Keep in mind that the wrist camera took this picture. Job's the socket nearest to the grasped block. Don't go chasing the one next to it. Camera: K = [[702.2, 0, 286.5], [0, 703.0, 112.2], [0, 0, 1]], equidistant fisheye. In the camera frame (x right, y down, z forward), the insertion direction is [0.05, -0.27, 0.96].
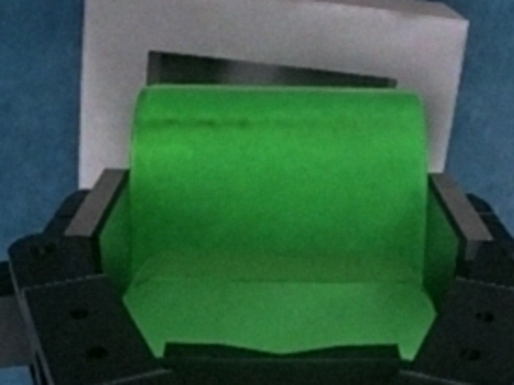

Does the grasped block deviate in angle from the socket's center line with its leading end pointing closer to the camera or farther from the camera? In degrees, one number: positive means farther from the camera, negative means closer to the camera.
11

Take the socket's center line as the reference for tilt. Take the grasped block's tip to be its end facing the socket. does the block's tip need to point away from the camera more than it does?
no

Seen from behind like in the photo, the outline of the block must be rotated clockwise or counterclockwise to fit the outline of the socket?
clockwise

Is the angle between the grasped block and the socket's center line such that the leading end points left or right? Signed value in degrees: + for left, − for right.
2

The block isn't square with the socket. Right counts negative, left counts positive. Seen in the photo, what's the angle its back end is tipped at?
-2°

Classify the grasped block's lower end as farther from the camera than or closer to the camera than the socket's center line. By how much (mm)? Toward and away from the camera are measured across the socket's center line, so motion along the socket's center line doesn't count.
2 mm farther

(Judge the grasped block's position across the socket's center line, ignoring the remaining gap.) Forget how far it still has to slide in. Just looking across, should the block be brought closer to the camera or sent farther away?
closer
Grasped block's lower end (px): (276, 207)
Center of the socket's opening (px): (259, 181)
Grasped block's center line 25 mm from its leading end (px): (277, 231)
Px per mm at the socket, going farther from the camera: 3.4
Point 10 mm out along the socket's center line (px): (256, 196)
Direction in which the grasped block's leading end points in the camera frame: [-0.02, -0.08, 1.00]
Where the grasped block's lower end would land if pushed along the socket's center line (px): (278, 193)
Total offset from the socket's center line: 6 mm
